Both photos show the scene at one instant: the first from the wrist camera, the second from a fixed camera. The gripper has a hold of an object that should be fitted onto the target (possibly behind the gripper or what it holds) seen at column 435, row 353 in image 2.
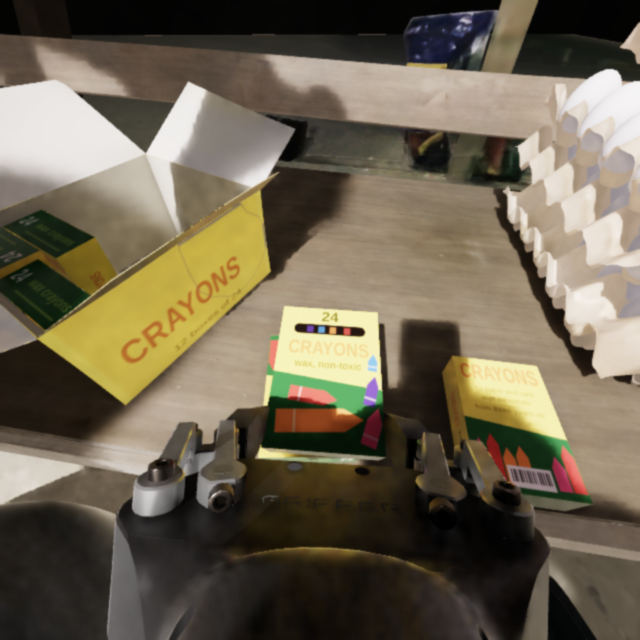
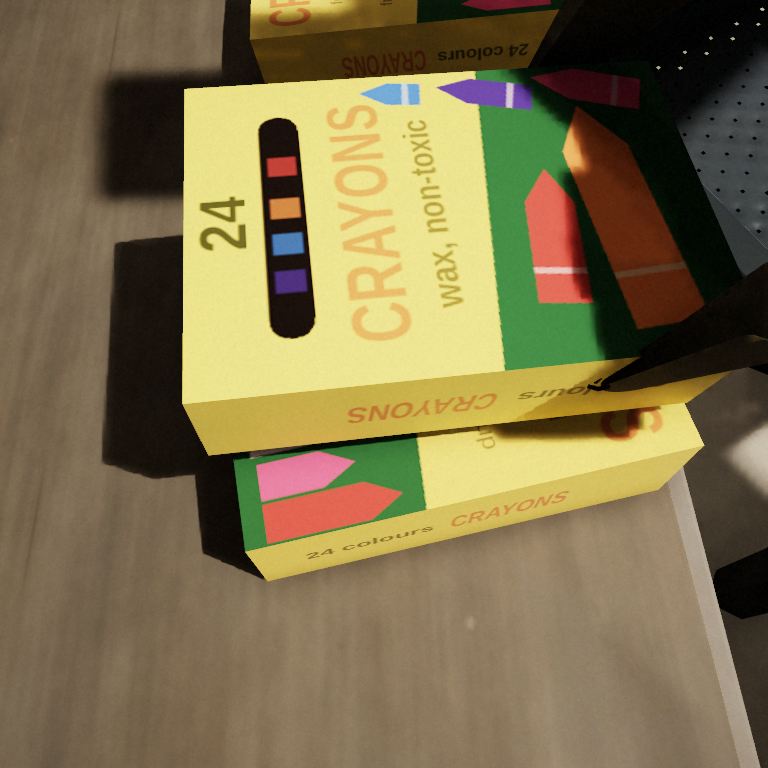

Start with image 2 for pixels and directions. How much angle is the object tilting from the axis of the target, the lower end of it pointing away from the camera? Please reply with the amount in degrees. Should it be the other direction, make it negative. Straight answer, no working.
-0.4
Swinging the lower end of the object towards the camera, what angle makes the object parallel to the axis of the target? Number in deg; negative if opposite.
-0.4
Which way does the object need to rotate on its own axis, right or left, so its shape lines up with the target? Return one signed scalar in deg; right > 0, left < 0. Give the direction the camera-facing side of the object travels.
4.7
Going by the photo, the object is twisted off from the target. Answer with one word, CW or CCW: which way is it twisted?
CW
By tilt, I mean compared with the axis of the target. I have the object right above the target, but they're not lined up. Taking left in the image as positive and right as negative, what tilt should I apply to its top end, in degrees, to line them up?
5.3°
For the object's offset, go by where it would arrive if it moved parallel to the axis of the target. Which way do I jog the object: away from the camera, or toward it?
toward
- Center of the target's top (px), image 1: (311, 387)
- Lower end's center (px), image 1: (327, 383)
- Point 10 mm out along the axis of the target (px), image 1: (311, 381)
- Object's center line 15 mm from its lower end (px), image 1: (328, 375)
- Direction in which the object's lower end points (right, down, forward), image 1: [-0.02, 0.55, 0.84]
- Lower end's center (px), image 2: (428, 283)
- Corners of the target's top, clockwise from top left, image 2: (209, 274), (588, 194), (705, 447), (242, 554)
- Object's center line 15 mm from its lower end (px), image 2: (436, 240)
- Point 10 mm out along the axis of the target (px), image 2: (436, 330)
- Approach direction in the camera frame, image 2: [0.06, 0.43, 0.90]
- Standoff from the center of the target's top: 10.1 mm
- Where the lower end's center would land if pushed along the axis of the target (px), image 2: (428, 308)
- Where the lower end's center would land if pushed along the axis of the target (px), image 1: (326, 389)
